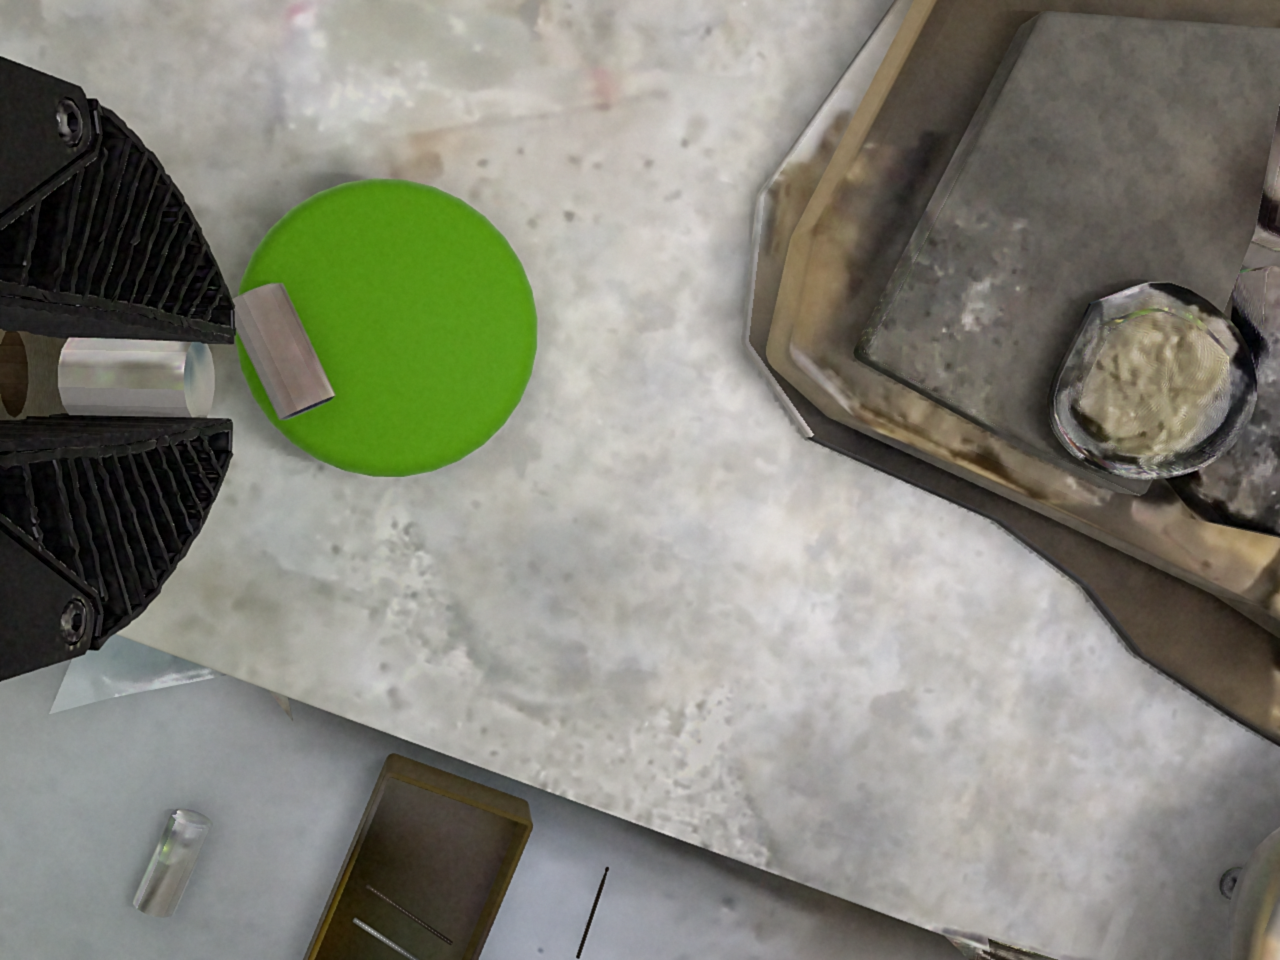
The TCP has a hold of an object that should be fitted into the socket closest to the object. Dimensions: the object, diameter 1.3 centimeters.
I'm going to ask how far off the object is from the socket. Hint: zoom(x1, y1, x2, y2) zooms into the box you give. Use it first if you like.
zoom(0, 200, 310, 510)
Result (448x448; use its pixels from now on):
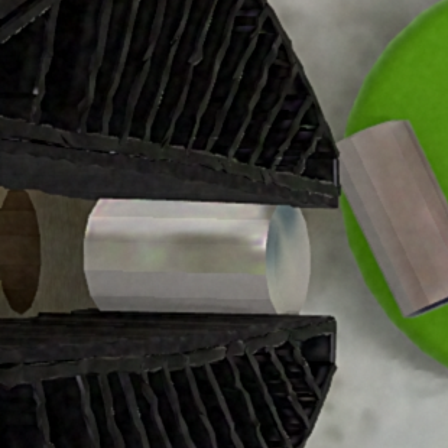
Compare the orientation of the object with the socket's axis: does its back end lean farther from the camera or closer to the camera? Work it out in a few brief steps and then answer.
If it were straight, the object would be seen about 74° from end-on
It's seen about 65° from end-on
Its back end leans 74 - 65 = 9° closer to the camera, so its leading end points farther from the camera
Answer: closer
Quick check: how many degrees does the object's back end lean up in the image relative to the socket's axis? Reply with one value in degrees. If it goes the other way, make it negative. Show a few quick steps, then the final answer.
Leading end at x=109, y=255
10 mm back along its center line: x=204, y=258
If it were straight, that would be at x=209, y=257
The difference has a component of 0.8 px down in the image
At about 9.5 px/mm, that's 0.8 / 9.5 = 0.1 mm
Its back end leans asin(0.1 / 10) = 1° that way, so its leading end points up in the image
Answer: -1
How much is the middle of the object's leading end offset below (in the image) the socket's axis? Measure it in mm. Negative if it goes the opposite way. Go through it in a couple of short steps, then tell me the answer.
Leading end at x=109, y=255, socket at x=19, y=250
Gap along the axis ≈ 9.6 mm
Pushed straight in, it lands at x=12, y=254
Its miss has a component of 4.4 px down in the image
Scale that way ≈ 9.56 px/mm
Offset = 4.4 / 9.56 = 0.5 mm
Answer: 0.5
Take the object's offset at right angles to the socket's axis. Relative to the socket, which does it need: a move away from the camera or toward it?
away
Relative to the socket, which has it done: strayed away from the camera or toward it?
toward
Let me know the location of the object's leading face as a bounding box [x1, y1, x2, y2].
[80, 193, 136, 317]
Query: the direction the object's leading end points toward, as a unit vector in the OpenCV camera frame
[-1.00, -0.02, 0.01]
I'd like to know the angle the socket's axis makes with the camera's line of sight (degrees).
72 deg
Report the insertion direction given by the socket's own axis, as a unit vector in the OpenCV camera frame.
[-0.99, 0.00, -0.16]
